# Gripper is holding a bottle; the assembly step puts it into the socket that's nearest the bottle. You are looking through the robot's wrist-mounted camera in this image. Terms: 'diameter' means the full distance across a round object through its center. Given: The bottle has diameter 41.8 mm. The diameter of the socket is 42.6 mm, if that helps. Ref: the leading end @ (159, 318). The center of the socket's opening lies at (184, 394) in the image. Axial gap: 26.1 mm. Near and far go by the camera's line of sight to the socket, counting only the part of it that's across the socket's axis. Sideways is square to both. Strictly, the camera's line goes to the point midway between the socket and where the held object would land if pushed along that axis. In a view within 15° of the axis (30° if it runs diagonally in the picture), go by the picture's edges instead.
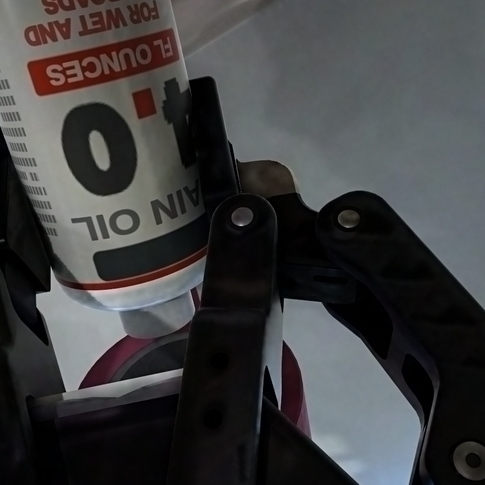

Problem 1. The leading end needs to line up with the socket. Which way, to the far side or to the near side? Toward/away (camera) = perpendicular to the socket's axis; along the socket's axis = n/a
near side

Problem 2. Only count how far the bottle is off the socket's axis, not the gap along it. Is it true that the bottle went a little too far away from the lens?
Yes

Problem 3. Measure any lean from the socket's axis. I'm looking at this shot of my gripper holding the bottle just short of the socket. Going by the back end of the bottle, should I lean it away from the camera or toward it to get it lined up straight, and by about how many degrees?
Toward the camera, 15°

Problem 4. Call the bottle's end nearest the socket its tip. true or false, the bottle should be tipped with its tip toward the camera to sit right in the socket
false

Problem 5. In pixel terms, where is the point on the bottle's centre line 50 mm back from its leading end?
(104, 130)

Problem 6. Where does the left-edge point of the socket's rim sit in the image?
(110, 423)

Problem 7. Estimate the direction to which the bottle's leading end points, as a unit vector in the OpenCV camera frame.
[0.19, 0.89, 0.40]

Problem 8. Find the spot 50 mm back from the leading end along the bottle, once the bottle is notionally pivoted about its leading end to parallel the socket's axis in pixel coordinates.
(99, 151)

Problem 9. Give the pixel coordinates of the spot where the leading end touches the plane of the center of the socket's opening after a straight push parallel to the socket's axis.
(182, 381)
